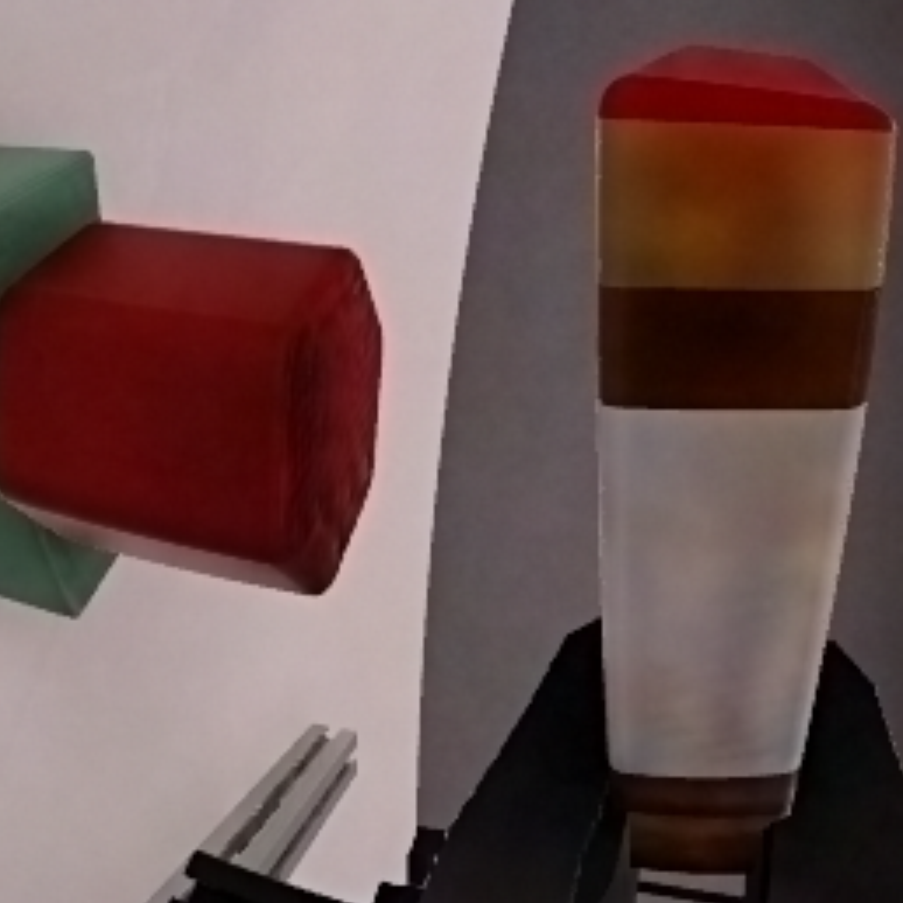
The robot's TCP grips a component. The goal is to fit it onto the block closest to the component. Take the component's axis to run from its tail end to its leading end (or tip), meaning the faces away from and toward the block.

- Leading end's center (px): (638, 454)
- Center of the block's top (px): (343, 423)
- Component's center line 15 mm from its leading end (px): (792, 464)
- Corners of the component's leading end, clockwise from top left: (585, 80), (674, 37), (658, 578), (608, 873)
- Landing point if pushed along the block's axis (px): (294, 411)
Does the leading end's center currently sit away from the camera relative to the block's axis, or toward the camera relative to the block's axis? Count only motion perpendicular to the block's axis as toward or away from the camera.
Toward
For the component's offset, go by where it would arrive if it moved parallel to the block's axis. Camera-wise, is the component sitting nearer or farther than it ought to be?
nearer
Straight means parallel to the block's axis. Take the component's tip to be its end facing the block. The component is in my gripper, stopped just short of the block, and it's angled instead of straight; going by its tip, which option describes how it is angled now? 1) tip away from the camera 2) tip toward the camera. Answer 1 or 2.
1
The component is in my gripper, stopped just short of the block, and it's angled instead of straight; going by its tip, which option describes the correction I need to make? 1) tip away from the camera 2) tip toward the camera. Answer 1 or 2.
2
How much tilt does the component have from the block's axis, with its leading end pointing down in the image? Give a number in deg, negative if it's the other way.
1
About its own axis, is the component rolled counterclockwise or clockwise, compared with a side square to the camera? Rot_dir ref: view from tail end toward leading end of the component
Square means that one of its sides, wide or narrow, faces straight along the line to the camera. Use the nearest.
Counterclockwise
